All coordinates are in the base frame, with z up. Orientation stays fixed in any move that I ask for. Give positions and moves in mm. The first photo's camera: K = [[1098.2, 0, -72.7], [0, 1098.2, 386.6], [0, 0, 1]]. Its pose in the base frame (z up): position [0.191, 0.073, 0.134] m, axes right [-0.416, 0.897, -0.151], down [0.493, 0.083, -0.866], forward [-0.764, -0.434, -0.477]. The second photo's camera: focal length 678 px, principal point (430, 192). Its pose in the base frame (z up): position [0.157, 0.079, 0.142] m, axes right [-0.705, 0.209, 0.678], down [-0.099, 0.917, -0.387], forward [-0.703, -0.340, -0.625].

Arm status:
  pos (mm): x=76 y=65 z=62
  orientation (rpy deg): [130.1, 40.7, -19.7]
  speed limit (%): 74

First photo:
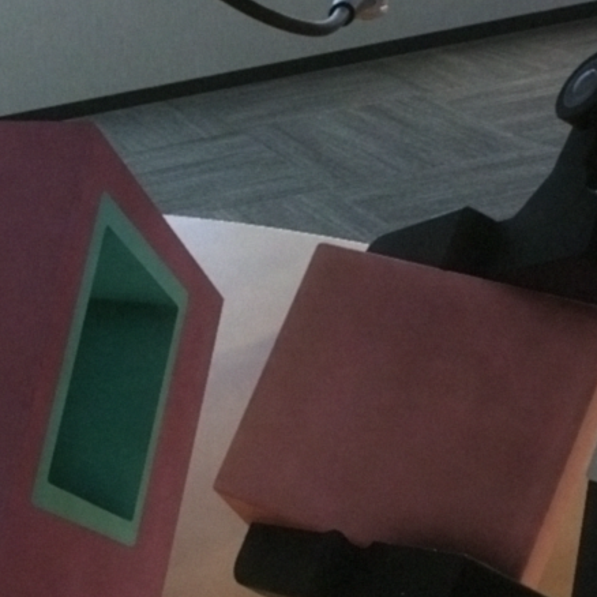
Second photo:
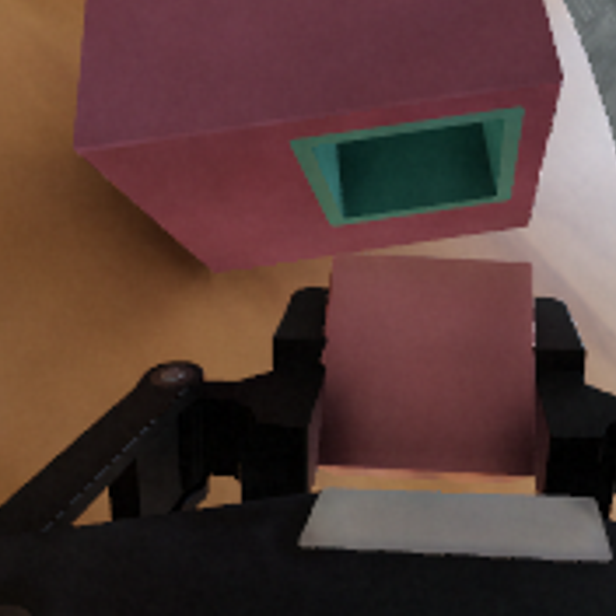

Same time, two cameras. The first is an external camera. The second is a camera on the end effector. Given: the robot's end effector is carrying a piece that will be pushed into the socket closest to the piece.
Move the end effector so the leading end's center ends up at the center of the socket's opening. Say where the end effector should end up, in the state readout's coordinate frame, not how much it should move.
x=73 y=43 z=61
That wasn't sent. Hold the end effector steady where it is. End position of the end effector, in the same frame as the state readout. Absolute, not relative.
x=76 y=65 z=62
